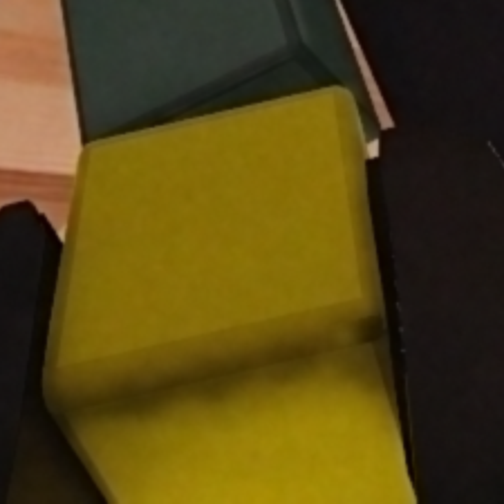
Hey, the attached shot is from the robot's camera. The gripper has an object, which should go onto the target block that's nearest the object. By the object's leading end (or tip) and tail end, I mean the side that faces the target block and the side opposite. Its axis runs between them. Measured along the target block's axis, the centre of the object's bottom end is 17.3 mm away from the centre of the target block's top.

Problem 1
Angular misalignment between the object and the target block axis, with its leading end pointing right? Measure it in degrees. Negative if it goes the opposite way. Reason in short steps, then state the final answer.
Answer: Leading end at (280, 292)
20 mm back along its center line: (291, 457)
If it were straight, that would be at (328, 474)
The difference has a component of 31.1 px left
At about 9.92 px/mm, that's 31.1 / 9.92 = 3.1 mm
Its tail end leans asin(3.1 / 20) = 9° that way, so its leading end points right
Answer: 9
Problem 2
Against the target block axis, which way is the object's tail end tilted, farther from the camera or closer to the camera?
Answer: closer
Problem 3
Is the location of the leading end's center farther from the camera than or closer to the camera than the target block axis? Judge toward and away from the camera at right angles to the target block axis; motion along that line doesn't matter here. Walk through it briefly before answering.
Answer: Leading end at (280, 292), target block at (245, 147)
Gap along the axis ≈ 17.3 mm
Pushed straight on, it lands at (246, 163)
Its miss has a component of 15.0 px farther from the camera
Scale that way ≈ 3.68 px/mm
Offset = 15.0 / 3.68 = 4.1 mm
Answer: farther
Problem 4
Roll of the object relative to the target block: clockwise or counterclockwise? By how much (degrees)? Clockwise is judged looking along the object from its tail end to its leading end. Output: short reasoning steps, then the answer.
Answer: Across its leading end, its midline runs from (163, 319) to (398, 265)
Matched to the target block, that would run from (175, 336) to (389, 246)
So it's rolled about 14° clockwise
Answer: 14° clockwise
